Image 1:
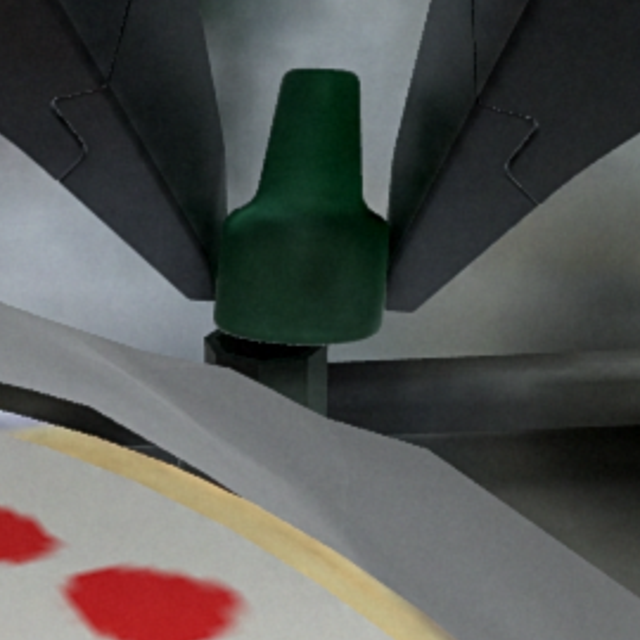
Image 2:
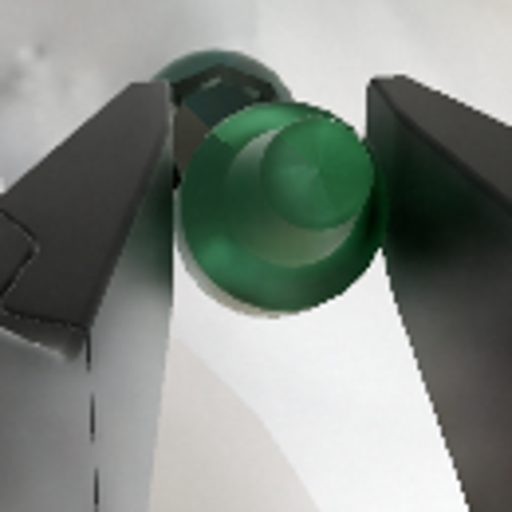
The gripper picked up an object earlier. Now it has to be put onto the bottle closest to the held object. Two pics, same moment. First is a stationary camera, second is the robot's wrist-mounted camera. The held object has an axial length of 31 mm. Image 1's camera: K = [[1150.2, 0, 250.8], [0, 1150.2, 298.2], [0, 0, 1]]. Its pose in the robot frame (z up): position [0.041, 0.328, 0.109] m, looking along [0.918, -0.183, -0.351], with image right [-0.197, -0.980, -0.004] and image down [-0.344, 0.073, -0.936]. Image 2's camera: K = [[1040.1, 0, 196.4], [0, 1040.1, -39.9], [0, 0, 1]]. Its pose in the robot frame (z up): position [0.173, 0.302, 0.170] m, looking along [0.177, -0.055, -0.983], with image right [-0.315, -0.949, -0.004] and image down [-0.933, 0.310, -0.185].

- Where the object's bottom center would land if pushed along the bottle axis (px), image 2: (265, 215)

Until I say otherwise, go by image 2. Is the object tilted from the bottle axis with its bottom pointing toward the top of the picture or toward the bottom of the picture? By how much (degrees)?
11° down

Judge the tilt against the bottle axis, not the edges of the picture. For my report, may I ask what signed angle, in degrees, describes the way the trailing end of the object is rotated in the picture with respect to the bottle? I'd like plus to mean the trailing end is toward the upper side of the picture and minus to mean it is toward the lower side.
+11°
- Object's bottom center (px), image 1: (297, 330)
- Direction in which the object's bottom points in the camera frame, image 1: [-0.04, 0.98, 0.17]
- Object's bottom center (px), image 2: (268, 218)
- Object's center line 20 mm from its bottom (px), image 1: (305, 162)
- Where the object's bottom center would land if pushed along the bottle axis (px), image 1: (296, 368)
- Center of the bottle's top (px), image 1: (265, 339)
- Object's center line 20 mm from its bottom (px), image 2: (286, 187)
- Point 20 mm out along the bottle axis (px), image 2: (224, 130)

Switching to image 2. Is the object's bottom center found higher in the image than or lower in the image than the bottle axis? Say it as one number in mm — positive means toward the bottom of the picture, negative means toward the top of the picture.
+8.8

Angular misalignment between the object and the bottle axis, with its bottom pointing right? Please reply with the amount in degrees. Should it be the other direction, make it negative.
-1
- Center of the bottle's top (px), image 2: (220, 134)

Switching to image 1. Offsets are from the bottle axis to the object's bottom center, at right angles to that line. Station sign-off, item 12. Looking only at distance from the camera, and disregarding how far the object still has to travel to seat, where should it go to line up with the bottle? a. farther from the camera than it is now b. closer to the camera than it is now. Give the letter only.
a
